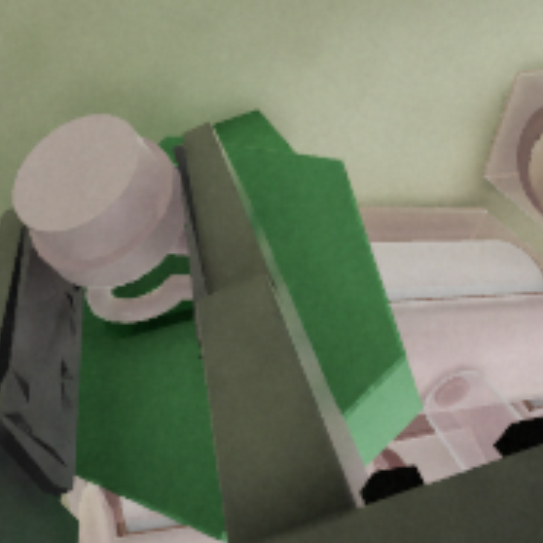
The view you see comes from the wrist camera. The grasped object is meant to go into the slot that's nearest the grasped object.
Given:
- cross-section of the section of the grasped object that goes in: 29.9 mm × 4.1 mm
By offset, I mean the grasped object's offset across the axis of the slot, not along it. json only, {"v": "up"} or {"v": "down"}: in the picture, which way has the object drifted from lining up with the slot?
{"v": "down"}

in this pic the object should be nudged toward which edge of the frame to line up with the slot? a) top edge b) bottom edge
a

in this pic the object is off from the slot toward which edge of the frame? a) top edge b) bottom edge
b

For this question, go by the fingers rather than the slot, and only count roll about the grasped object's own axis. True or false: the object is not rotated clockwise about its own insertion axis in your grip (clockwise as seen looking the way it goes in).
False

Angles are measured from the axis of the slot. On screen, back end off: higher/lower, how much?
Higher, 4.2°

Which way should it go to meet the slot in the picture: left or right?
Left

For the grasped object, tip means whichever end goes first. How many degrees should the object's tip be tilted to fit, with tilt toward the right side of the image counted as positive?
-2.0°

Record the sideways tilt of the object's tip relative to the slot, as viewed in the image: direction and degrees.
Right, 2.0°

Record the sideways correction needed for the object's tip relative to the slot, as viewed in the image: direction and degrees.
Left, 2.0°
